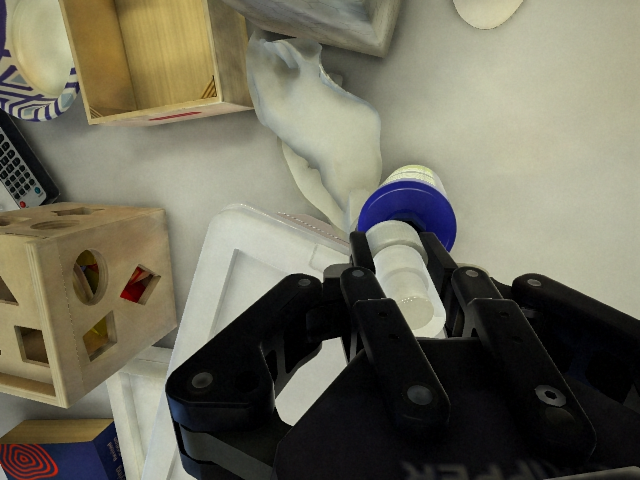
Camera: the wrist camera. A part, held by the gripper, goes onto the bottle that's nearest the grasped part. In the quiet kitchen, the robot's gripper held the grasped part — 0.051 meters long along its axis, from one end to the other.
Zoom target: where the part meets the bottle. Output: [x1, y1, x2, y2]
[310, 160, 480, 330]
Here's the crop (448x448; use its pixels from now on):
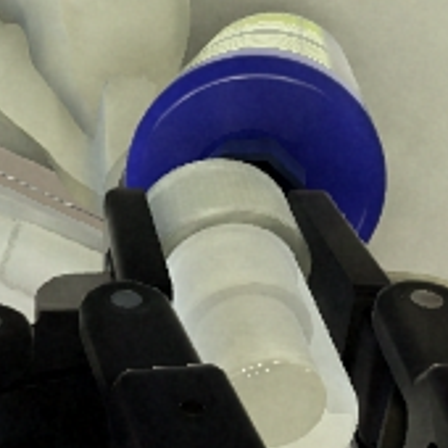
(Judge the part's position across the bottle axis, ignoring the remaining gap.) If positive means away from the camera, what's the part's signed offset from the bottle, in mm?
+3.5 mm
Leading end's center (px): x=210, y=229
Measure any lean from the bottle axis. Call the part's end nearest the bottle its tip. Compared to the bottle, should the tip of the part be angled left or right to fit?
Right.
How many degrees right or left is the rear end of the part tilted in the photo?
17° right.
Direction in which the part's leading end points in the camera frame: [0.00, -0.49, 0.87]
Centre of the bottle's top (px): x=246, y=209
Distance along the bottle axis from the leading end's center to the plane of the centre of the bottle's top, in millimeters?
Can't tell exactly from nearly end-on: roughly 0 to 15 mm. A side view would help.
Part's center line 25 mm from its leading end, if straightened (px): x=196, y=273
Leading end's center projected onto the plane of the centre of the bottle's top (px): x=212, y=221
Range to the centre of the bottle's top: 17.6 cm
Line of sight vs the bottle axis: 15 degrees
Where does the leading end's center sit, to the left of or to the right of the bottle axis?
Left
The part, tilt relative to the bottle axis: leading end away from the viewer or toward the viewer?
Toward
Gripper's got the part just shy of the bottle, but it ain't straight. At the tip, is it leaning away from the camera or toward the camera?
Toward
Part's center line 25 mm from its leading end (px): x=237, y=311
